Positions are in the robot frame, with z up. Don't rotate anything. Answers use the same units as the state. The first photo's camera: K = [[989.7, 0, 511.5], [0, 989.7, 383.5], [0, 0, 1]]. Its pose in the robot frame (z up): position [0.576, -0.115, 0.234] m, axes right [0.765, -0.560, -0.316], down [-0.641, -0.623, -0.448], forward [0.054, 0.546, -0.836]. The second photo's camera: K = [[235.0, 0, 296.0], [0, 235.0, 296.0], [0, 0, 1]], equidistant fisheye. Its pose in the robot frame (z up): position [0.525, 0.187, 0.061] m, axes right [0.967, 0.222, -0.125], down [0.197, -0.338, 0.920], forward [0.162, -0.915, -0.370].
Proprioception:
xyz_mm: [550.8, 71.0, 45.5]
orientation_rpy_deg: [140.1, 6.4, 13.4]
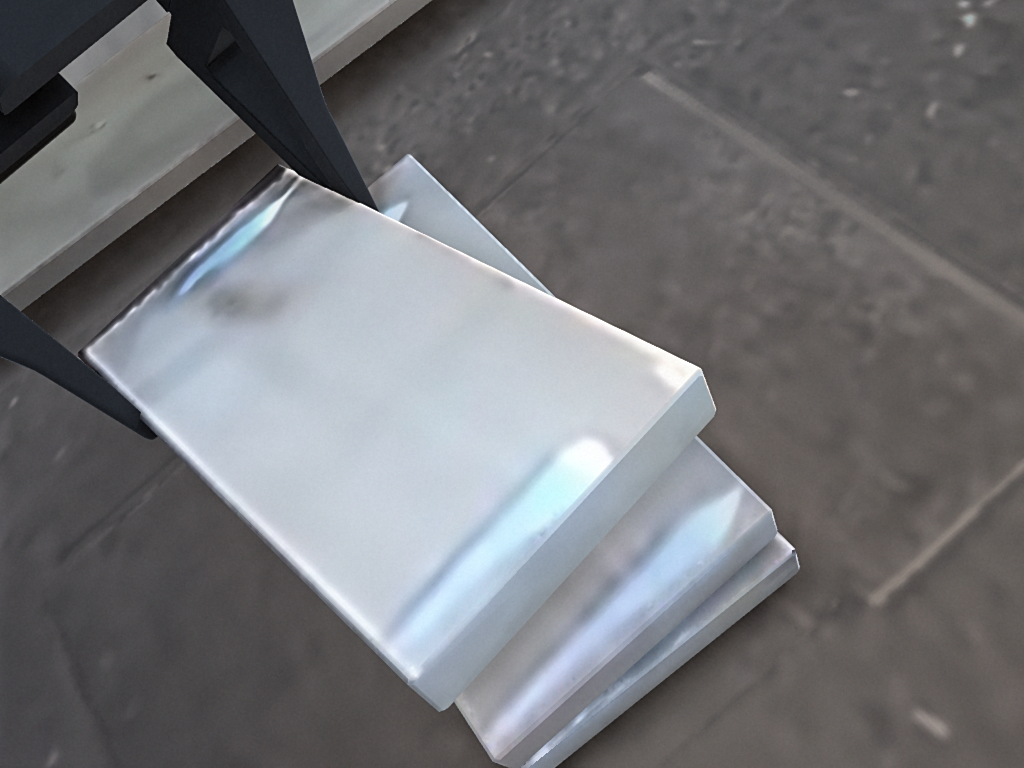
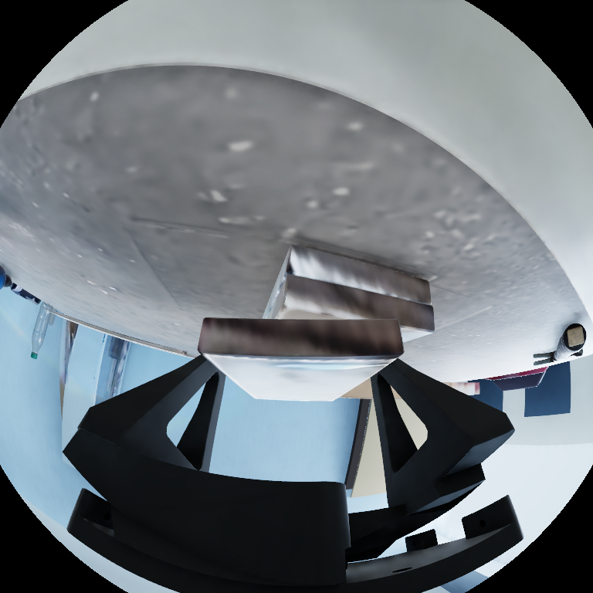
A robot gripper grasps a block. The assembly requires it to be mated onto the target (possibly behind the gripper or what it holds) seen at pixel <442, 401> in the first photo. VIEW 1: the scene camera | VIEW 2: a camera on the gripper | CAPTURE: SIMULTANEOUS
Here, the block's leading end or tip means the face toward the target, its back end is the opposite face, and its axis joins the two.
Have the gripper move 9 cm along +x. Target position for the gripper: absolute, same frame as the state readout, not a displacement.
[640.8, 71.0, 45.5]
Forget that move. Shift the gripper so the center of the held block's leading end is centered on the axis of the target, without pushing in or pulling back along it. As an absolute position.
[564.8, 65.7, 45.5]
